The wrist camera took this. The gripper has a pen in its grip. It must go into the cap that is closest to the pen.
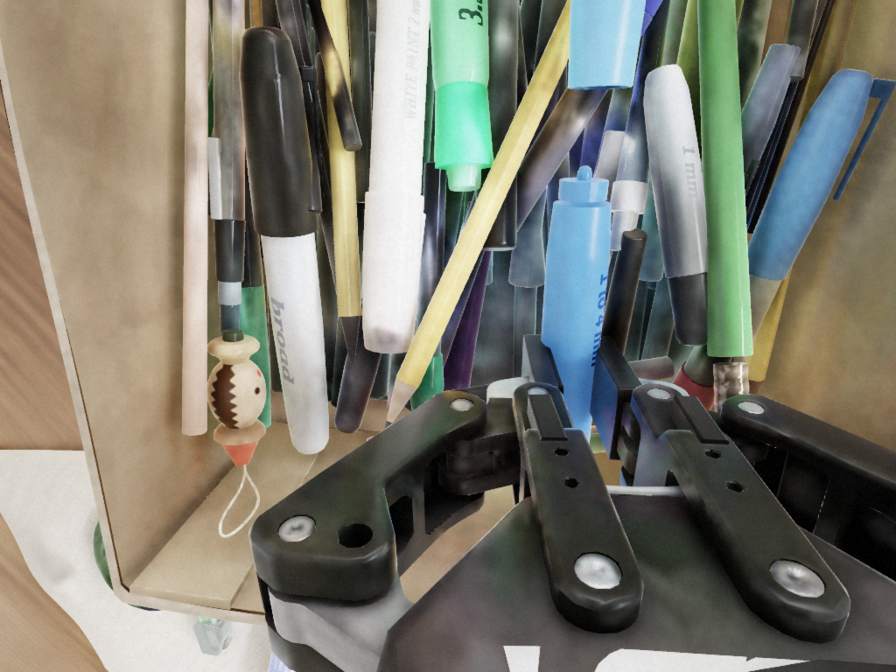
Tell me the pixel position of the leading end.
(585, 165)
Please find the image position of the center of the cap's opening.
(599, 87)
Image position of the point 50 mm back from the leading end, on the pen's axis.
(571, 338)
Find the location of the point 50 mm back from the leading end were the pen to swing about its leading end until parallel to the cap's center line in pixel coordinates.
(571, 339)
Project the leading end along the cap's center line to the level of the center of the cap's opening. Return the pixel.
(591, 87)
